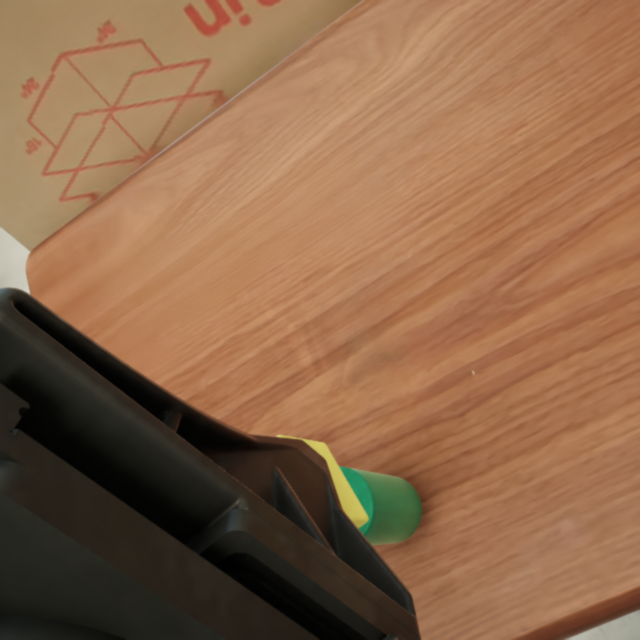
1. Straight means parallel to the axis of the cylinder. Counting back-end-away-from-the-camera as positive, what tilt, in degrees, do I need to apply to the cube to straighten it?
-5 degrees
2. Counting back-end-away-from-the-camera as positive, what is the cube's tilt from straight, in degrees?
5 degrees
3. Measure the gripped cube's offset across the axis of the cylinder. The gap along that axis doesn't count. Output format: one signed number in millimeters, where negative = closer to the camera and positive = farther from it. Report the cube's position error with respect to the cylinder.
-2.9
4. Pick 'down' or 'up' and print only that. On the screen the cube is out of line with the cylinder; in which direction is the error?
up
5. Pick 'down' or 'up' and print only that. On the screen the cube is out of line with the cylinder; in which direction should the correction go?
down
